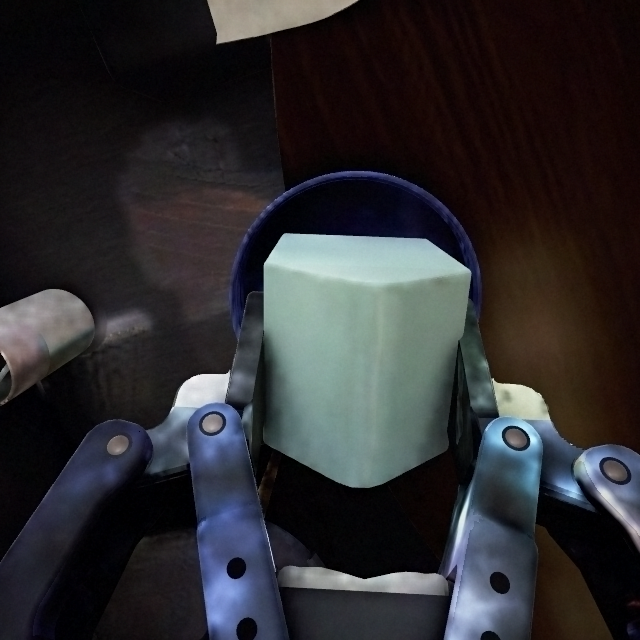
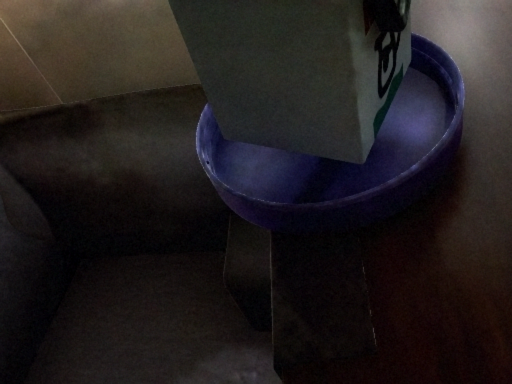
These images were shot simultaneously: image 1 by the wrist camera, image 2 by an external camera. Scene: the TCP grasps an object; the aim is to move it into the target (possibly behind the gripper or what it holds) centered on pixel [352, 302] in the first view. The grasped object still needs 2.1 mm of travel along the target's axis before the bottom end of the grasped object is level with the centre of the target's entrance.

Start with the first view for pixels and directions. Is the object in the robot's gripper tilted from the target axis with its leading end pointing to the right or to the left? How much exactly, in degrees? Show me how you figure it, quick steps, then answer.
Leading end at (350, 304)
50 mm back along its center line: (358, 355)
If it were straight, that would be at (348, 354)
The difference has a component of 10.3 px to the right
At about 3.77 px/mm, that's 10.3 / 3.77 = 2.7 mm
Its rear end leans asin(2.7 / 50) = 3° that way, so its leading end points to the left
Final answer: left, 3°
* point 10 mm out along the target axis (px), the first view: (352, 310)
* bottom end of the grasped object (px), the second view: (318, 100)
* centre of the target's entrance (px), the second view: (321, 104)
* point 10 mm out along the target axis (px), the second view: (315, 81)
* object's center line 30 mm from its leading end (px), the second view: (303, 26)
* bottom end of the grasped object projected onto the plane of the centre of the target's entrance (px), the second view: (319, 104)
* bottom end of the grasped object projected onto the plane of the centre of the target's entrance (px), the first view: (350, 303)

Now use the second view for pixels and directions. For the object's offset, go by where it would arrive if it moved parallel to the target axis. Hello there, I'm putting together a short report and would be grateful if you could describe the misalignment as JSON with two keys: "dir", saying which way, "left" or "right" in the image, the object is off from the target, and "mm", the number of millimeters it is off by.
{"dir": "left", "mm": 0.7}

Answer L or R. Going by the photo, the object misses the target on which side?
L
